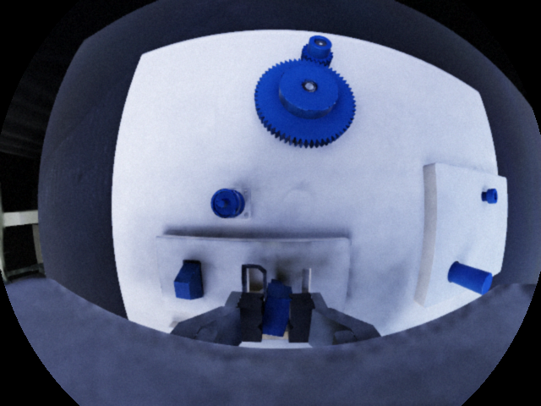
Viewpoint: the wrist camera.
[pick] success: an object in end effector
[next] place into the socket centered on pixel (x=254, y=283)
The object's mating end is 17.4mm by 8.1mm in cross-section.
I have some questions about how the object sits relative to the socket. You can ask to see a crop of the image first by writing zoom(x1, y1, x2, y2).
zoom(210, 230, 320, 340)
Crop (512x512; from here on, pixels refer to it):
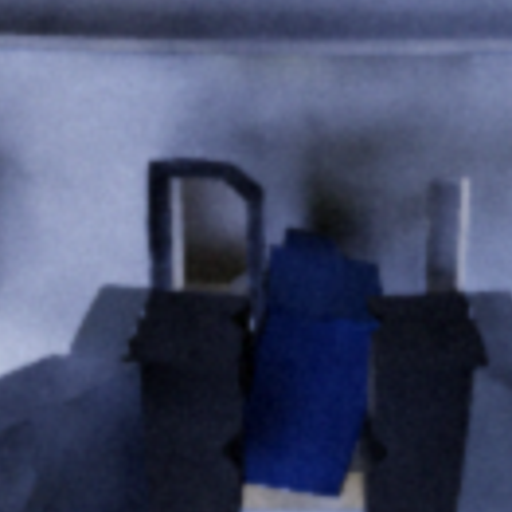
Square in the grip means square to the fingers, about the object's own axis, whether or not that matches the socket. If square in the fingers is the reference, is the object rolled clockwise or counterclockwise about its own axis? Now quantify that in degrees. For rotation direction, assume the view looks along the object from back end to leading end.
11° clockwise
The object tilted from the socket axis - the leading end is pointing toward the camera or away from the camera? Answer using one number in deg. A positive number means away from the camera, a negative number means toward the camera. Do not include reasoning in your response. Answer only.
1
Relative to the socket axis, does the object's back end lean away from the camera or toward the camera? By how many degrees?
1° toward
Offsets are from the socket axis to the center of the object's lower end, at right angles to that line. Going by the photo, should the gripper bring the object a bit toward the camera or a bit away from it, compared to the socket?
A bit toward the camera, 4.1 mm.
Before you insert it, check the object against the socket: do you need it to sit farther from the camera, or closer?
Closer
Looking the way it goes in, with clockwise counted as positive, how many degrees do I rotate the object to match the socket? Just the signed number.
-11
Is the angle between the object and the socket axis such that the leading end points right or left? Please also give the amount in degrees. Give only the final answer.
1° right
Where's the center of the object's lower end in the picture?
(304, 297)
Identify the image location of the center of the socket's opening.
(209, 250)
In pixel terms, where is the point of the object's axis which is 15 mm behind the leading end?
(304, 356)
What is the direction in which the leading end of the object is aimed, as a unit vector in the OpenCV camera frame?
[0.03, 0.03, 1.00]
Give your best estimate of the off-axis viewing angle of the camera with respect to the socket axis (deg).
24
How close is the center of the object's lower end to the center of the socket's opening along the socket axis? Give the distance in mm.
2.0 mm
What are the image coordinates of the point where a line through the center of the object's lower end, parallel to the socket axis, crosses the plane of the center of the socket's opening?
(304, 290)
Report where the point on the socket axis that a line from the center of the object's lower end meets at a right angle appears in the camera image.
(207, 256)
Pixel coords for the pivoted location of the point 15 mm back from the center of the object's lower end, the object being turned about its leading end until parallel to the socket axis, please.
(305, 359)
